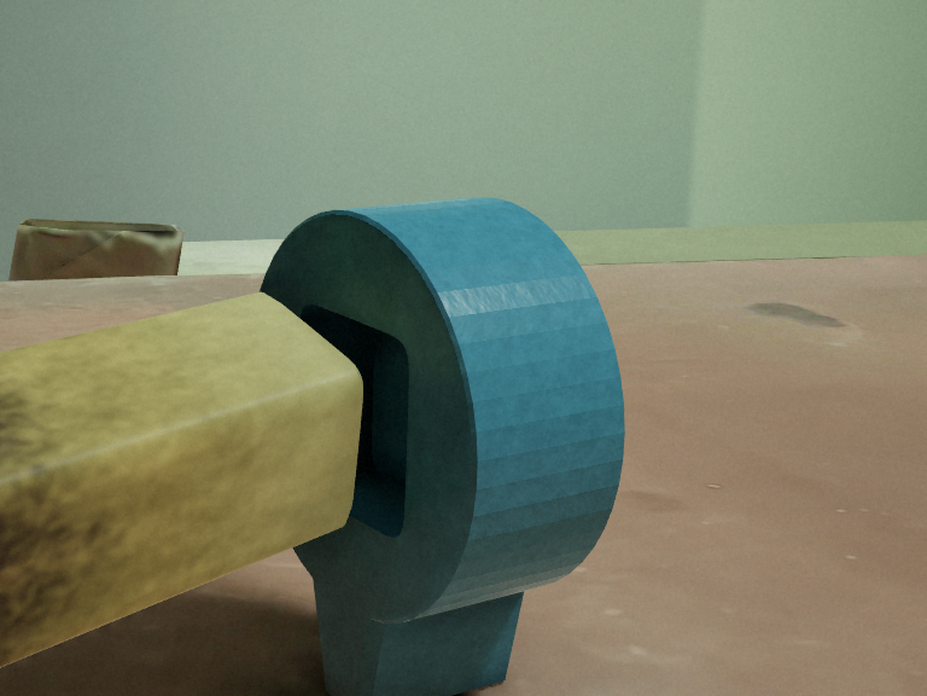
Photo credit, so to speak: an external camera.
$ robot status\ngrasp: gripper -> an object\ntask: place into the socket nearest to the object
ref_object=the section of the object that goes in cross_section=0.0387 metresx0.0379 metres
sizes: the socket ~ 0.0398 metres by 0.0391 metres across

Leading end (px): [310, 405]
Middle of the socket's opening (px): [350, 418]
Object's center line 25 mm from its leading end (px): [200, 441]
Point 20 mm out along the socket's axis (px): [260, 433]
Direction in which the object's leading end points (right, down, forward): [0.78, -0.24, 0.57]
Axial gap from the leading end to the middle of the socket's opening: 4.8 mm
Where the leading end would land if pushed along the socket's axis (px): [331, 402]
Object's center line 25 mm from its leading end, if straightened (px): [196, 424]
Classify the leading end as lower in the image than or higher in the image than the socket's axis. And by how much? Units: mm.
3.7 mm higher
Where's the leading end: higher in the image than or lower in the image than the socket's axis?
Higher
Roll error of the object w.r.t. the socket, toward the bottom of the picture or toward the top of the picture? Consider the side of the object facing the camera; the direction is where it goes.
Down
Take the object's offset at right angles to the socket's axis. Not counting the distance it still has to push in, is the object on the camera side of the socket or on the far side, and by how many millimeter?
On the far side, 6.0 mm.
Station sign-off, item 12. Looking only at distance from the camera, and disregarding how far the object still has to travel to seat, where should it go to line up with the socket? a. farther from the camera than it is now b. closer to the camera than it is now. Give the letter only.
b
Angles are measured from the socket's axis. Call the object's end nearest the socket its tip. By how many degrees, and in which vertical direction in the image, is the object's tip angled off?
7° up
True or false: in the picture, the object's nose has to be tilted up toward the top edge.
False
